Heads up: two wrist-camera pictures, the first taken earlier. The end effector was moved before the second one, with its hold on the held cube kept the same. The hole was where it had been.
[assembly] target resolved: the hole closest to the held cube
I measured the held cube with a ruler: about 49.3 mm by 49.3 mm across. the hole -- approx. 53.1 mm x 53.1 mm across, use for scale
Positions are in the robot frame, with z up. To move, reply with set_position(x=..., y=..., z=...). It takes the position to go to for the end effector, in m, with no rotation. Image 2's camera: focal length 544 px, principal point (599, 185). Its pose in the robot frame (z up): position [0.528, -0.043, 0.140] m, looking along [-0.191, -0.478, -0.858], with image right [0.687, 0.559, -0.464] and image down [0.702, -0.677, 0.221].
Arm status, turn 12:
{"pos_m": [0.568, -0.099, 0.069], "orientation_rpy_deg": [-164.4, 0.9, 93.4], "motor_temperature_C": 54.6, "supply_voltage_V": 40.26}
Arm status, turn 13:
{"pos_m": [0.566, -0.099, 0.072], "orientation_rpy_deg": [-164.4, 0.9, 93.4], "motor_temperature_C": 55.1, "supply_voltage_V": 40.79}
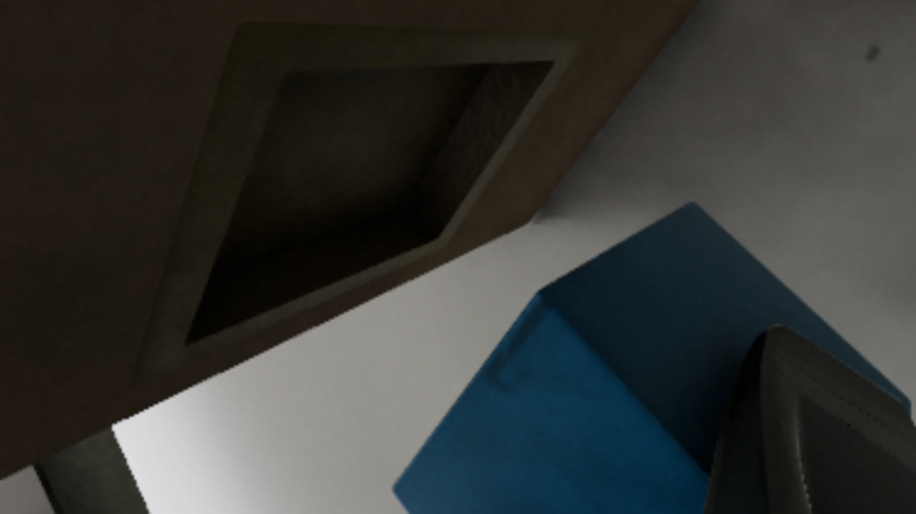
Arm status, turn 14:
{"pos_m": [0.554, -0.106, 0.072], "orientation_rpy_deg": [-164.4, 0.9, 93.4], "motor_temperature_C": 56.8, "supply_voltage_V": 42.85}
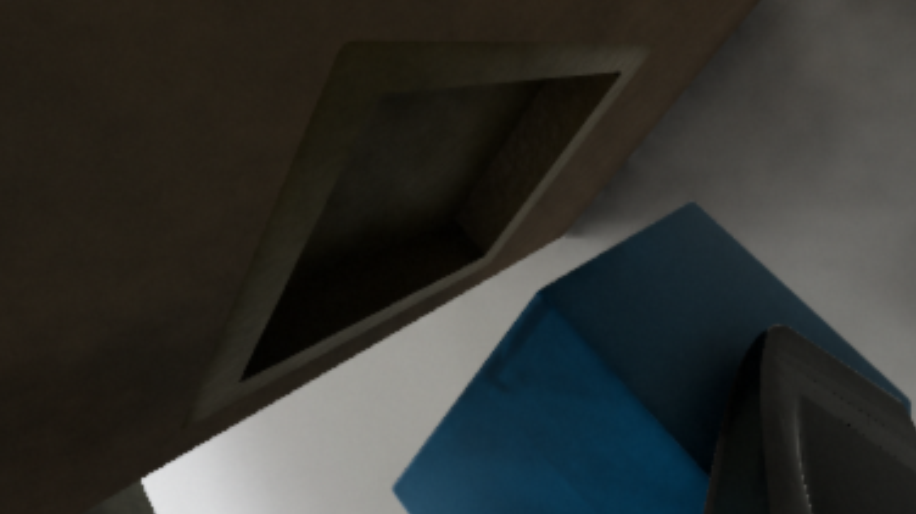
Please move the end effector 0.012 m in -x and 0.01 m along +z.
set_position(x=0.542, y=-0.106, z=0.082)
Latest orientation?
[-164.4, 0.9, 93.4]
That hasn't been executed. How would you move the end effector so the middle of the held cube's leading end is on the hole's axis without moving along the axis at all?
set_position(x=0.554, y=-0.097, z=0.081)
